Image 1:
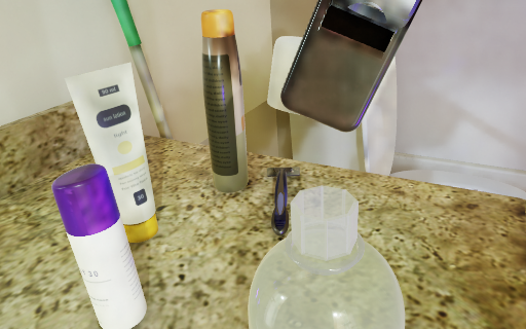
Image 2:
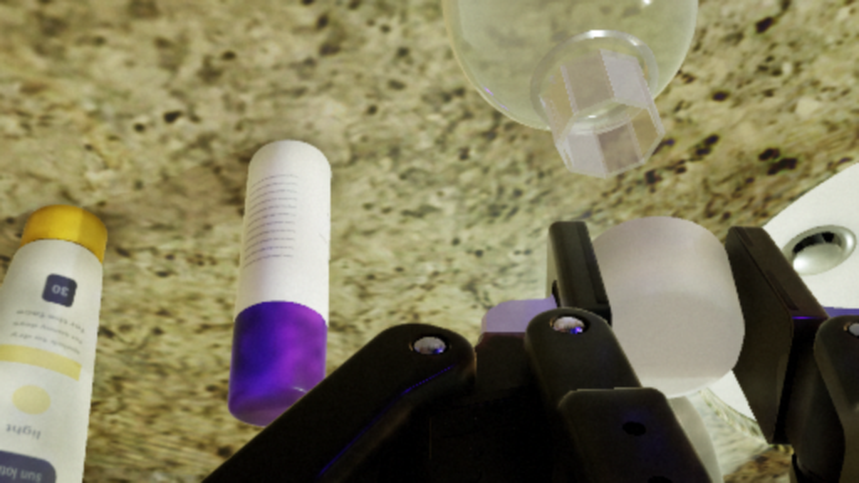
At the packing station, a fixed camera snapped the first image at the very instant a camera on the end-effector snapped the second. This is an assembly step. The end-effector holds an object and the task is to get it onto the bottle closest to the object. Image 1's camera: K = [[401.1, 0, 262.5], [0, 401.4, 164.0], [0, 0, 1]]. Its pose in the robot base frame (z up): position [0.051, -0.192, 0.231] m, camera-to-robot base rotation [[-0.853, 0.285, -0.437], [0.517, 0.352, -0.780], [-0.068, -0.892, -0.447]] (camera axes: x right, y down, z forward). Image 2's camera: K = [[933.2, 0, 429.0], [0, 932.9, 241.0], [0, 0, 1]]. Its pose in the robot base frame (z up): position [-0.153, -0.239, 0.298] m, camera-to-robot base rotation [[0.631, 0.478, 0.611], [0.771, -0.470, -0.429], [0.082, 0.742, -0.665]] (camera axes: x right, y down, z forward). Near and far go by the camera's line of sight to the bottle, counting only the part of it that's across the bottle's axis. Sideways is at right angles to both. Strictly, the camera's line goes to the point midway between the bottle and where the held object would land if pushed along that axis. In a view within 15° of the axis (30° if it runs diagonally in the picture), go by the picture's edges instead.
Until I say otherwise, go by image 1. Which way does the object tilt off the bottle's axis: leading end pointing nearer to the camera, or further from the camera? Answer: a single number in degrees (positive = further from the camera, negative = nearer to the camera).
-8
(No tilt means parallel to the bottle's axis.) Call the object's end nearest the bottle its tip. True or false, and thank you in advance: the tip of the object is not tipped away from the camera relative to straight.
True
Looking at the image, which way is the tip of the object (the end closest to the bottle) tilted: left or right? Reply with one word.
left
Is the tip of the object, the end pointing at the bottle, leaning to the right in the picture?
No
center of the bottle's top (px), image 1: (324, 202)
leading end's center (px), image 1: (313, 107)
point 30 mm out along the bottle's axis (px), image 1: (324, 118)
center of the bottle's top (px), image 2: (610, 139)
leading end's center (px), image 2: (650, 275)
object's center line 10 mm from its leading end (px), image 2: (657, 312)
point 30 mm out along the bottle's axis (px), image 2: (645, 248)
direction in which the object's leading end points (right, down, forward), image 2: [0.06, -0.64, 0.77]
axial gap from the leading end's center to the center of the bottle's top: 33.8 mm
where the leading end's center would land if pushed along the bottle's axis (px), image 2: (611, 150)
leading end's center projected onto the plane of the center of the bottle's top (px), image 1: (314, 203)
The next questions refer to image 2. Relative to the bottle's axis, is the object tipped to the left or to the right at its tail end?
left
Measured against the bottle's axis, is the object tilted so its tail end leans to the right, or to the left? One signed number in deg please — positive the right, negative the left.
-5
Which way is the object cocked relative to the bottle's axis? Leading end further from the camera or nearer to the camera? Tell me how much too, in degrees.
11° further
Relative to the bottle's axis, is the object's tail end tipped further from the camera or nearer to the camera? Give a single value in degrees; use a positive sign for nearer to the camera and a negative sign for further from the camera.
11
